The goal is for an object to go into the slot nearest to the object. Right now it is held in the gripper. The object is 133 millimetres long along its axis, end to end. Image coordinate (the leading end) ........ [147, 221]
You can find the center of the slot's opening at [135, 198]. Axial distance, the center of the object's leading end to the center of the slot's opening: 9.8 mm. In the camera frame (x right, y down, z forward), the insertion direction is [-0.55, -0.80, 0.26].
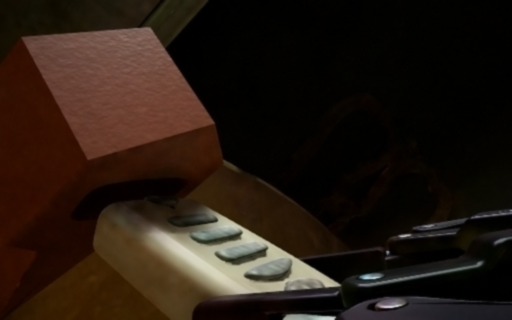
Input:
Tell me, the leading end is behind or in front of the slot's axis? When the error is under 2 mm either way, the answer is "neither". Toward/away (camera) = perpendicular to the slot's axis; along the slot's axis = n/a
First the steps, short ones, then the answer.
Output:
Leading end at [147, 221], slot at [135, 198]
Gap along the axis ≈ 9.8 mm
Pushed straight in, it lands at [134, 199]
Its miss has a component of 0.5 px away from the viewer
Scale that way ≈ 0.91 px/mm
Offset = 0.5 / 0.91 = 0.5 mm
Final answer: neither
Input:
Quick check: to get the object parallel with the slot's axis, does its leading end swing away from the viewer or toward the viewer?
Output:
Toward
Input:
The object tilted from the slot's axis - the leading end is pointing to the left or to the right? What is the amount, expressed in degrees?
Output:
Left, 19°
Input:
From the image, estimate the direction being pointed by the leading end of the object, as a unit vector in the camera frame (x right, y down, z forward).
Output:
[-0.80, -0.40, 0.45]
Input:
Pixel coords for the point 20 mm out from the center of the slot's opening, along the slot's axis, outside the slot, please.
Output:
[161, 243]
